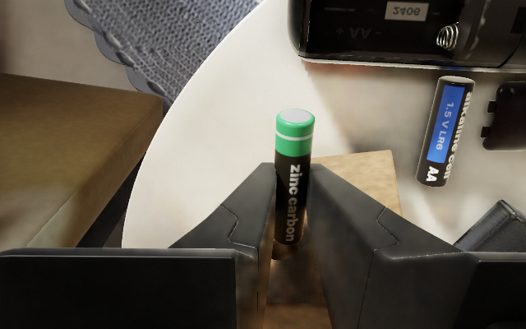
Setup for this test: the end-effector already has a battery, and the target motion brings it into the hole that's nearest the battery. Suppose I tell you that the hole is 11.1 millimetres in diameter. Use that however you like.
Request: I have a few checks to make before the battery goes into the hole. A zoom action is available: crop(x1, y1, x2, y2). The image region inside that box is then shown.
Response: crop(210, 130, 350, 270)
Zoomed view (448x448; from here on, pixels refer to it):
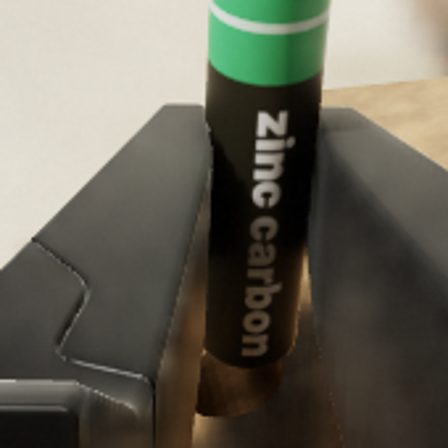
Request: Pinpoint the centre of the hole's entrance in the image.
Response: [229, 379]
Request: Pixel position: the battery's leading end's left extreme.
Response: [197, 347]
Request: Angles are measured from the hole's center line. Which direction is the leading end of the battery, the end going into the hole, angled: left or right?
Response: left
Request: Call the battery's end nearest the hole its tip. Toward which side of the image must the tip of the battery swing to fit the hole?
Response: Right
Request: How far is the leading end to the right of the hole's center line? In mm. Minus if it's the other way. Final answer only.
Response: 2.5
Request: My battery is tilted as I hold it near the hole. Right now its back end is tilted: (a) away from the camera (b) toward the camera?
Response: b
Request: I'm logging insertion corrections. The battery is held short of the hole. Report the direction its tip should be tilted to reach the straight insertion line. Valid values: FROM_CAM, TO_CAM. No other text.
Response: TO_CAM
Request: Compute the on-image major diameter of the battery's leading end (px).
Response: 97 px
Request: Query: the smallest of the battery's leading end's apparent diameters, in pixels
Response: 69 px
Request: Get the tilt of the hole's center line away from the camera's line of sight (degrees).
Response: 51°
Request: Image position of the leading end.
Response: [245, 343]
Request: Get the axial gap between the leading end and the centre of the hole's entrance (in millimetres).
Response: 3.0 mm
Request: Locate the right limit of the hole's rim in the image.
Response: [282, 366]
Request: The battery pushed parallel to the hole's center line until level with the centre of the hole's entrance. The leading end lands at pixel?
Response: [250, 365]
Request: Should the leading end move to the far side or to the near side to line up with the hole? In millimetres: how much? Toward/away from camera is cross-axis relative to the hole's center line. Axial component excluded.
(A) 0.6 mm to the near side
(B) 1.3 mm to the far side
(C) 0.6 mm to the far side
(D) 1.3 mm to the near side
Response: D
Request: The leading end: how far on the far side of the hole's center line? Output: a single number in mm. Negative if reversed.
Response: 1.3
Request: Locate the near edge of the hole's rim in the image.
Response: [238, 415]
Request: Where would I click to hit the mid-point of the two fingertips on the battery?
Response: [242, 156]
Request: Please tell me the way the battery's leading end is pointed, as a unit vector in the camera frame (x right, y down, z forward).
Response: [-0.02, 0.83, 0.55]
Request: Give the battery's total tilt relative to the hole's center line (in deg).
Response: 16°
